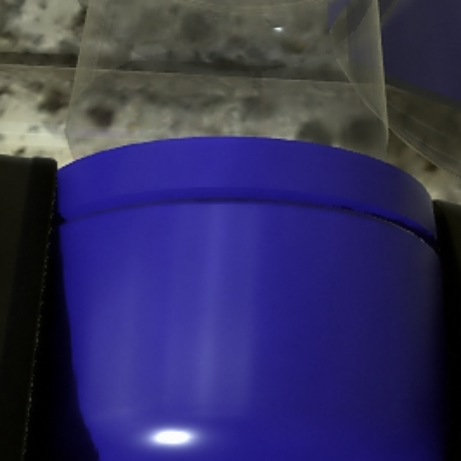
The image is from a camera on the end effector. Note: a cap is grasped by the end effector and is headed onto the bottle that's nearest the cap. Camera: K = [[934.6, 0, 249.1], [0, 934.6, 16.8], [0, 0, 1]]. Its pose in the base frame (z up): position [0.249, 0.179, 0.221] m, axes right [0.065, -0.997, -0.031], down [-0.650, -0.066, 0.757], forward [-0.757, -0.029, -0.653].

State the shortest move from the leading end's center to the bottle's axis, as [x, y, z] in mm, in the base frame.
[2.1, 0.9, 0.0]
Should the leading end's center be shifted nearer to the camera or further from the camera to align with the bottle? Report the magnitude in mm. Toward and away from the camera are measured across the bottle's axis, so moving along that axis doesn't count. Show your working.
Leading end at (234, 214), bottle at (227, 147)
Gap along the axis ≈ 4.8 mm
Pushed straight on, it lands at (236, 162)
Its miss has a component of 14.2 px further from the camera
Scale that way ≈ 6.69 px/mm
Offset = 14.2 / 6.69 = 2.1 mm
Answer: nearer, 2.1 mm
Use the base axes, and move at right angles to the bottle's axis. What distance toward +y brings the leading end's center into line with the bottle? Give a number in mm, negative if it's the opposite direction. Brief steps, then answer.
Move to the right ≈ -0.9 mm, along [0.02, -1.00, 0.00]
Move further from the camera ≈ -2.1 mm, along [-1.00, -0.02, 0.00]
y: -0.9 × -1.0 + -2.1 × -0.02 = 0.9 mm
Answer: +0.9
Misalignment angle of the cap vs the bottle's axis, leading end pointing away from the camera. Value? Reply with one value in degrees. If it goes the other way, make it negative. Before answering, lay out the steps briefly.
If it were straight, the cap would be seen about 61° from end-on
It's seen about 71° from end-on
Its rear end leans 71 - 61 = 10° further from the camera, so its leading end points nearer to the camera
Answer: -10
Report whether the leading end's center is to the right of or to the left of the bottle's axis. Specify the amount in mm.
right, 0.9 mm
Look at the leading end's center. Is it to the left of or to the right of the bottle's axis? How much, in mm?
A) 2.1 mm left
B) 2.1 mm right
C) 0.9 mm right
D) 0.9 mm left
C
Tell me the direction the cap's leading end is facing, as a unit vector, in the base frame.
[0.17, 0.03, -0.98]
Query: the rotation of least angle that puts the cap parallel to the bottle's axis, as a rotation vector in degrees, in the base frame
[-2, 10, 0]
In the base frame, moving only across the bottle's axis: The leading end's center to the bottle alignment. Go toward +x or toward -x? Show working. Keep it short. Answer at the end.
Move to the right ≈ -0.9 mm, along [0.02, -1.00, 0.00]
Move further from the camera ≈ -2.1 mm, along [-1.00, -0.02, 0.00]
x: -0.9 × 0.02 + -2.1 × -1.0 = 2.1 mm
Answer: +x
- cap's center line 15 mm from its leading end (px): (230, 421)
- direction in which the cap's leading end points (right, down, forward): [0.01, -0.86, 0.51]
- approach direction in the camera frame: [0.03, -0.76, 0.65]
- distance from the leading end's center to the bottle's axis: 2.3 mm
